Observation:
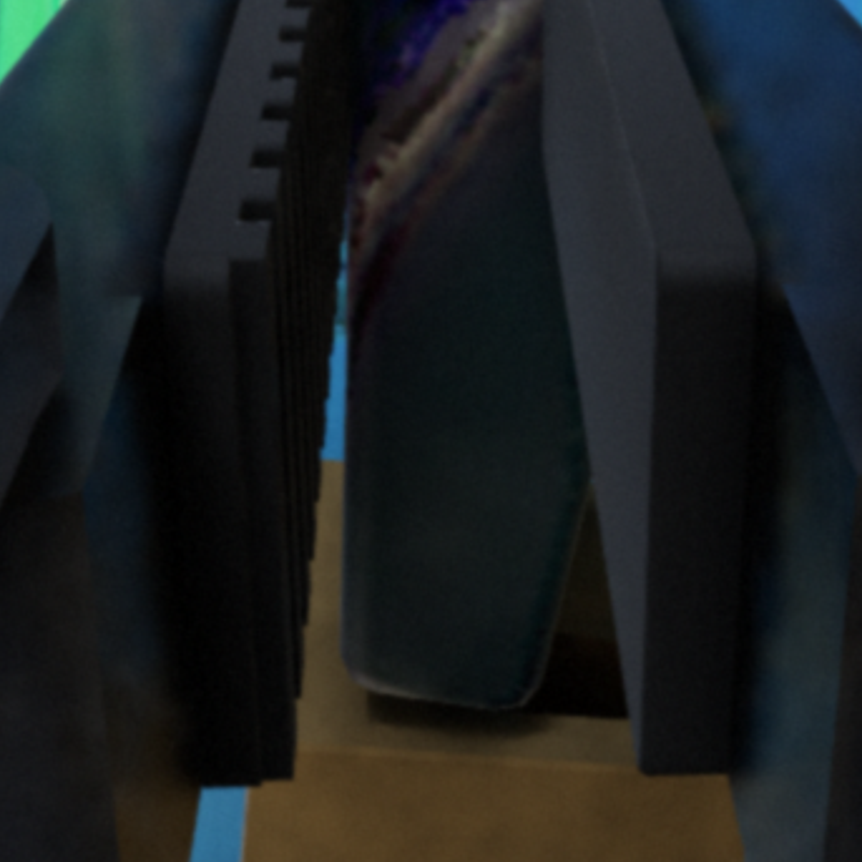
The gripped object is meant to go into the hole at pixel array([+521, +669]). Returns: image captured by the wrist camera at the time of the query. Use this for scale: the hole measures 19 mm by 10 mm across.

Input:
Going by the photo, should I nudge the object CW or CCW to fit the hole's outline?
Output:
Nudge it 3° CCW.
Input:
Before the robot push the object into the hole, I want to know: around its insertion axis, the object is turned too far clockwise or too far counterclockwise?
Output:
Too far clockwise
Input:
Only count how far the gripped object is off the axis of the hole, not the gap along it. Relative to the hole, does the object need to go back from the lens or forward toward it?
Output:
Back from the lens, 6.4 mm.
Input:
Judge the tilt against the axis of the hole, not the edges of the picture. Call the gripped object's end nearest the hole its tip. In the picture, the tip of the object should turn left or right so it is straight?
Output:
left
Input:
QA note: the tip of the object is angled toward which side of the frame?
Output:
Right
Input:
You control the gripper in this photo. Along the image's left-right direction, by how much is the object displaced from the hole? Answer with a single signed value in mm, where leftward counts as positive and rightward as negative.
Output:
+4.2 mm
